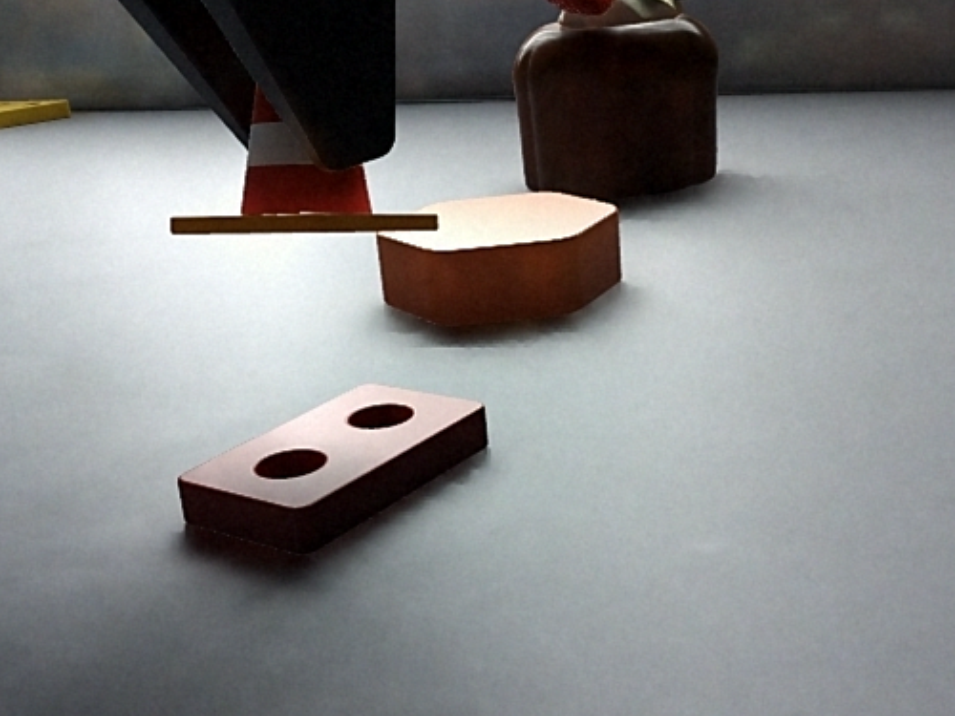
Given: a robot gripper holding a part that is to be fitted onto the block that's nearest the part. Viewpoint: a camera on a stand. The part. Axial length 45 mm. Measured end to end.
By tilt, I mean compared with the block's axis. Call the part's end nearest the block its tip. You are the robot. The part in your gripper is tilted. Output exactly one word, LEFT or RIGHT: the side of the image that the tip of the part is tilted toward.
LEFT
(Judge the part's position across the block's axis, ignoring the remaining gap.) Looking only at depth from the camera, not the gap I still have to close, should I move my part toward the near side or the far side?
Toward the near side.
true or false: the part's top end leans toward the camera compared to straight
false
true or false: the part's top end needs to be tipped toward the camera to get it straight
true
